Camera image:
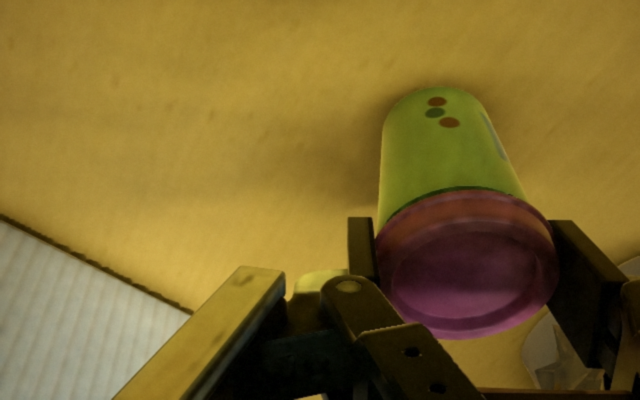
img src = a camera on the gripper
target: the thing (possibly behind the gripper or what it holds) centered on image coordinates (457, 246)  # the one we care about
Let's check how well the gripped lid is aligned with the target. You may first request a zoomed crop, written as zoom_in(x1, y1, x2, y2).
zoom_in(260, 40, 620, 400)
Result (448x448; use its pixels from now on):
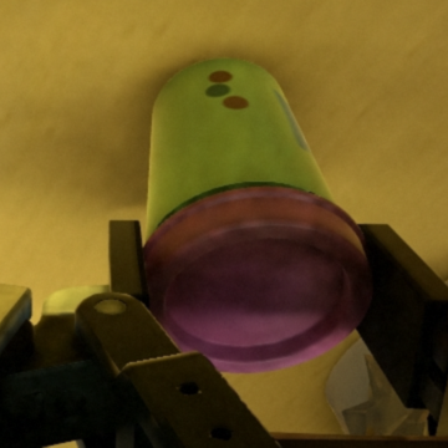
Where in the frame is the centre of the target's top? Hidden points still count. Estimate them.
(245, 257)
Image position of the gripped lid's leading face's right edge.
(367, 252)
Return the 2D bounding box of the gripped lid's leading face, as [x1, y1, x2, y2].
[135, 185, 366, 344]
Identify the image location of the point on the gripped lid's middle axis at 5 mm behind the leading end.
(252, 290)
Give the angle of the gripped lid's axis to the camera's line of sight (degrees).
48°
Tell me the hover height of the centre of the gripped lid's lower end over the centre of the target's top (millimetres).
6.3 mm
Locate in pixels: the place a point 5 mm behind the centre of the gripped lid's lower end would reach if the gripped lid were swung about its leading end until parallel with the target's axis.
(252, 290)
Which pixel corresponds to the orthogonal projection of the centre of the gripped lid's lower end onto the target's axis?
(249, 278)
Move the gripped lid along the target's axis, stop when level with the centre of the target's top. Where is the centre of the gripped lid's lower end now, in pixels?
(244, 251)
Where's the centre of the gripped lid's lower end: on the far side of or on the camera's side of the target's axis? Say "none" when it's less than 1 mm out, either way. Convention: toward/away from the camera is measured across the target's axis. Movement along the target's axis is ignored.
camera's side
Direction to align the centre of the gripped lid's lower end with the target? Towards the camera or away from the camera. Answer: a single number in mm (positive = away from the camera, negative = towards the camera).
1.8
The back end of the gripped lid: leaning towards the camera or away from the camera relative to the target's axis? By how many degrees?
towards, 1°
